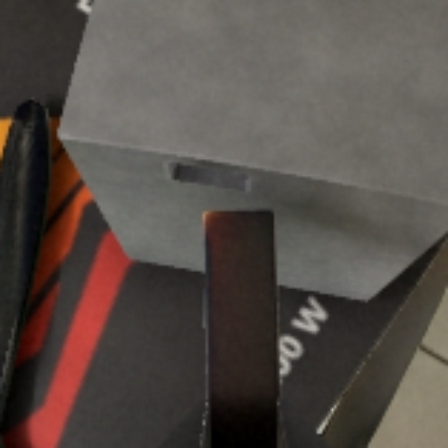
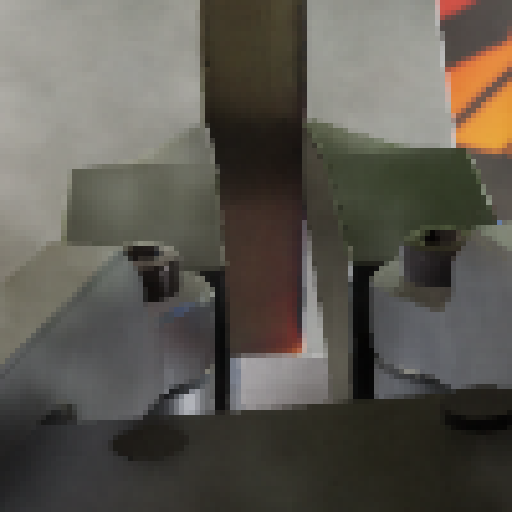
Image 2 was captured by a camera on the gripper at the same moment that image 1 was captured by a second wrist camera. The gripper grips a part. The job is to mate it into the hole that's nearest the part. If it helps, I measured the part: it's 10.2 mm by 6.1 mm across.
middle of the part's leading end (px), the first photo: [238, 214]
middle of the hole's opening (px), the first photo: [210, 177]
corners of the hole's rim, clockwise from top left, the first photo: [168, 161], [252, 175], [250, 192], [171, 179]
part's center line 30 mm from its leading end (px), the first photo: [243, 422]
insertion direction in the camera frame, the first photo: [0.18, -0.98, 0.12]
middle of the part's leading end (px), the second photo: [256, 337]
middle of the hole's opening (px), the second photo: [294, 384]
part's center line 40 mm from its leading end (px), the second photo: [253, 74]
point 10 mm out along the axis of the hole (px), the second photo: [313, 327]
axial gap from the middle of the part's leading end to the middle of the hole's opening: 3.8 mm
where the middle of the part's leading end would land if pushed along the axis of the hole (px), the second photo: [250, 358]
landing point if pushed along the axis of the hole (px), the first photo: [243, 189]

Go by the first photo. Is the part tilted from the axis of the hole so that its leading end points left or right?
left

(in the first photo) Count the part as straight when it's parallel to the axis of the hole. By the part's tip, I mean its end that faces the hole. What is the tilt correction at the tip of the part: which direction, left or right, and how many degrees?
Right, 11°

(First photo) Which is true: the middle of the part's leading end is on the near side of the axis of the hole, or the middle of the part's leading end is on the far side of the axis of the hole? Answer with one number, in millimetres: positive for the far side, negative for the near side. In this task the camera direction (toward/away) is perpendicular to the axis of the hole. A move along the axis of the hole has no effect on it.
2.7
